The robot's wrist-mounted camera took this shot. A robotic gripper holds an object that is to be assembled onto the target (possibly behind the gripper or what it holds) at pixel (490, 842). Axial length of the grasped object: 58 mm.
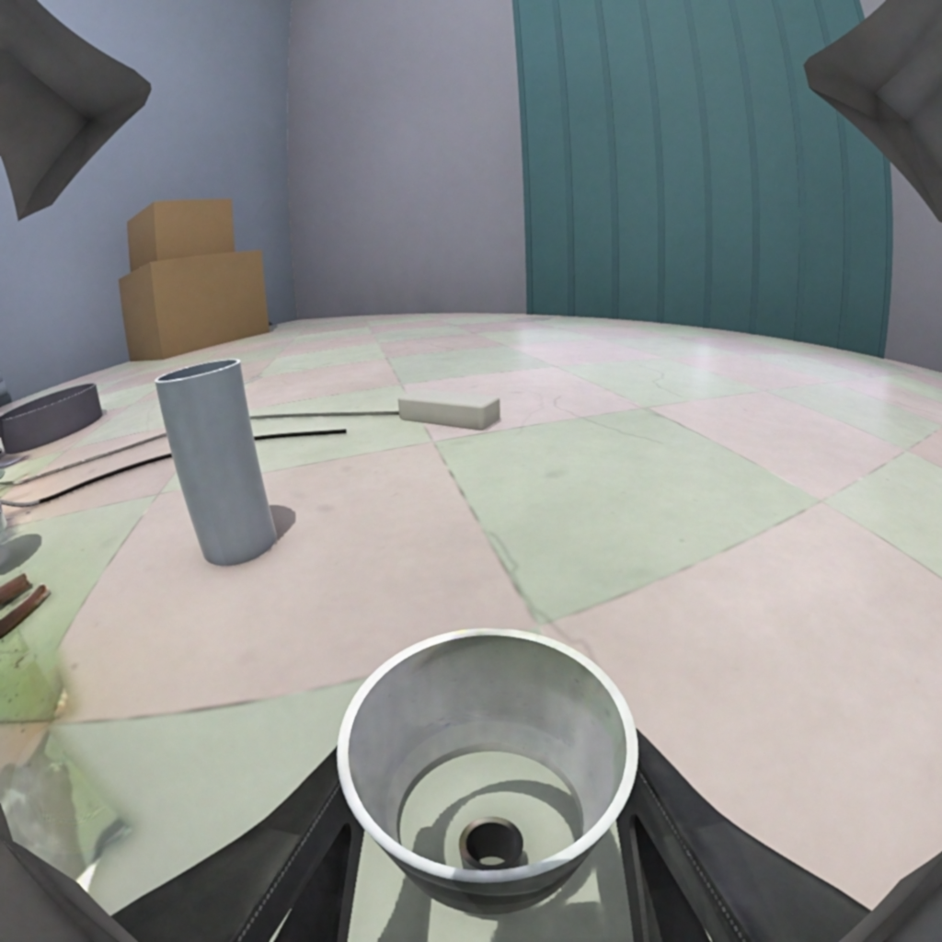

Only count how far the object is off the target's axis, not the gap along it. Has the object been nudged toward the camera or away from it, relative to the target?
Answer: Away from it
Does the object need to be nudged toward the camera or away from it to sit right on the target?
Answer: Toward it
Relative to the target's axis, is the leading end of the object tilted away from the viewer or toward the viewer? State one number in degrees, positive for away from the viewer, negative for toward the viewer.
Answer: +5
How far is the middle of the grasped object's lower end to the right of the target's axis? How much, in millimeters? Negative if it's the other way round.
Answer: -0.1
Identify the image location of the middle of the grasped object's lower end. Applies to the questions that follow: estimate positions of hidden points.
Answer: (490, 826)
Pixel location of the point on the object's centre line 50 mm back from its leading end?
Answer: (487, 756)
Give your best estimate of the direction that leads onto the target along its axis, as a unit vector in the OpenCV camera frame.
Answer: [0.04, 0.91, 0.40]
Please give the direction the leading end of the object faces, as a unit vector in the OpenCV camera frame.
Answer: [0.04, 0.87, 0.49]
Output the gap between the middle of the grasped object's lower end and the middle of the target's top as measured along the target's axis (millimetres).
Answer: 3.9 mm
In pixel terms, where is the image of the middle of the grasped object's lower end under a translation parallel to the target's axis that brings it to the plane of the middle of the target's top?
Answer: (490, 830)
